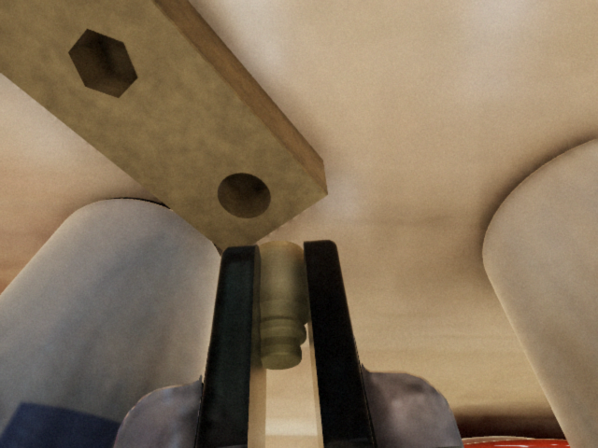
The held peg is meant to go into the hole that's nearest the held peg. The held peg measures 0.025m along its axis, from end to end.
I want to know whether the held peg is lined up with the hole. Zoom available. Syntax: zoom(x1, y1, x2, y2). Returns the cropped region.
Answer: zoom(150, 90, 490, 430)
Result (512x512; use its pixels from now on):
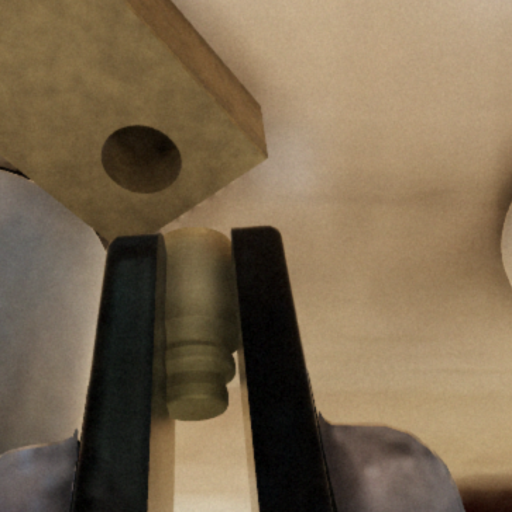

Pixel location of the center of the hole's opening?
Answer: [141, 160]

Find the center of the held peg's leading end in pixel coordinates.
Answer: [193, 251]

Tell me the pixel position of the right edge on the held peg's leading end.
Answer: [235, 253]

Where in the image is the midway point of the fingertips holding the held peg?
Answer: [198, 271]

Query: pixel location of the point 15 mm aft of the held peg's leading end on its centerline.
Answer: [195, 339]

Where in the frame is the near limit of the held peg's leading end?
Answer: [199, 224]

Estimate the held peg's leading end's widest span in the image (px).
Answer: 86

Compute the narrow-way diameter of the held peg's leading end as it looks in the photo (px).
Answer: 52

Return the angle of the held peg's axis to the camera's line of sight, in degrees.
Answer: 54

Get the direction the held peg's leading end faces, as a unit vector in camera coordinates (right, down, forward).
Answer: [-0.06, -0.75, 0.66]

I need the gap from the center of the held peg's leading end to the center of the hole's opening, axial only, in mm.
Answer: 25

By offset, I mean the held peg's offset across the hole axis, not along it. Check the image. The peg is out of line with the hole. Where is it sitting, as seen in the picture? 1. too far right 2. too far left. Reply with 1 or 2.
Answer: 1

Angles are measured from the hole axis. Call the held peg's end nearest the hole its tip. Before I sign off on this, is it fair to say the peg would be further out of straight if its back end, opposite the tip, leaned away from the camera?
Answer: Yes

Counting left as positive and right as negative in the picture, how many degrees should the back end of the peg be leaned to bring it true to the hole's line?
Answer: 5°

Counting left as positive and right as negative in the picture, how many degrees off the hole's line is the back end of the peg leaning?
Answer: -5°

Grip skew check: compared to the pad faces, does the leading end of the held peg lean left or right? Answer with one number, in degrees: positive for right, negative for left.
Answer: 0
